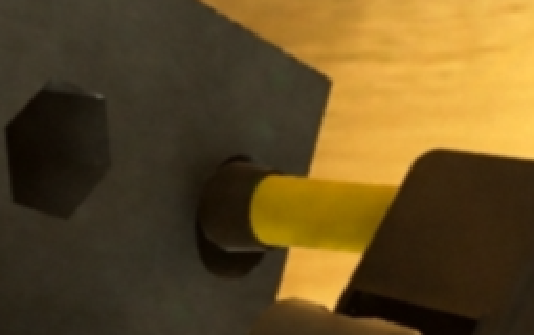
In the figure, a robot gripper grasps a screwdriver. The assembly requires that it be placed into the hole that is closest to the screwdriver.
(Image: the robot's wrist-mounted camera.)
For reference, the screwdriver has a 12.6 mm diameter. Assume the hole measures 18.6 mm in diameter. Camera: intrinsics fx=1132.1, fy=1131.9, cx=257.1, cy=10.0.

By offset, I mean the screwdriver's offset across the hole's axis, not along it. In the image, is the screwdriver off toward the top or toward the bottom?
Top

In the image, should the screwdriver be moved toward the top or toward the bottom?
Bottom

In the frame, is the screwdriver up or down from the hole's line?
It's up from the line in the frame.

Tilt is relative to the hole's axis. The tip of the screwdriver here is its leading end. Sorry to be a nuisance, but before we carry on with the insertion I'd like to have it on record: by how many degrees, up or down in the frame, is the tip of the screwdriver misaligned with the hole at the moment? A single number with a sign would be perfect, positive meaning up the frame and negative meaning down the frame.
-5°

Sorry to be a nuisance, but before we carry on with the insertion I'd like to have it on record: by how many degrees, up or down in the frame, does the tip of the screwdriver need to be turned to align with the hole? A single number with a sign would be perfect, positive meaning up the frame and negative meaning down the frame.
+5°

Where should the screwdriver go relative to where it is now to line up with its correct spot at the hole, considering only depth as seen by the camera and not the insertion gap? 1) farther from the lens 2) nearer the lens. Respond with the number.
1
